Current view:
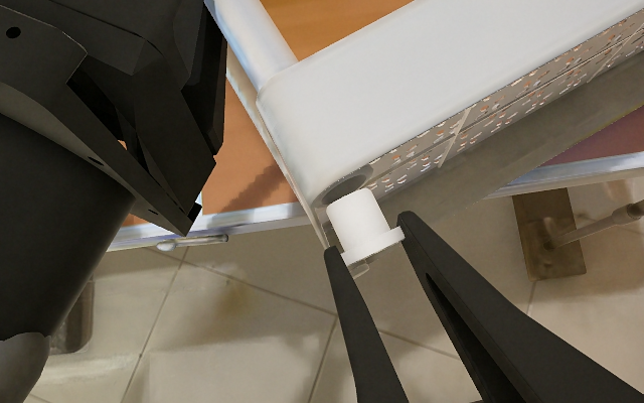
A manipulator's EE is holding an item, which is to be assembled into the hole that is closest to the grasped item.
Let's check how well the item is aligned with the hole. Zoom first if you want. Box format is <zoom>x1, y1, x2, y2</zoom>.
<zoom>280, 140, 400, 260</zoom>
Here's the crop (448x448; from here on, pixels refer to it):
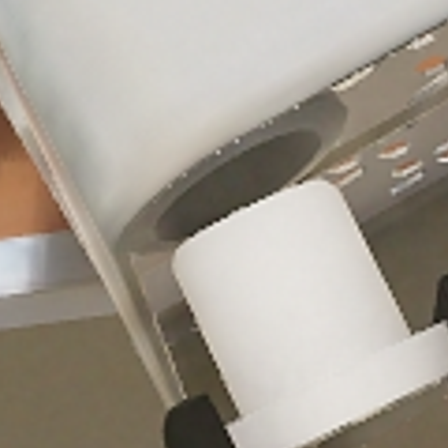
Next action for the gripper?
Tilt the item's tail end 5 degrees right and 7 degrees toward the camera, pivoting on its leading end. Then guide it straight in.
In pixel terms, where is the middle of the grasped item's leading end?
(249, 217)
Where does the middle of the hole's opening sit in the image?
(238, 185)
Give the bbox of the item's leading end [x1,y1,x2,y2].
[166, 175, 331, 258]
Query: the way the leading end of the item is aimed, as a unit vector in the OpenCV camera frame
[-0.43, -0.89, 0.14]
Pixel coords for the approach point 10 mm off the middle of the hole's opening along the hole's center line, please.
(309, 304)
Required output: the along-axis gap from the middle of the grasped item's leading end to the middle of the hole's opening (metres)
0.0026
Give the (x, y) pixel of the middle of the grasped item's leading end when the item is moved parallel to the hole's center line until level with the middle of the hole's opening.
(231, 187)
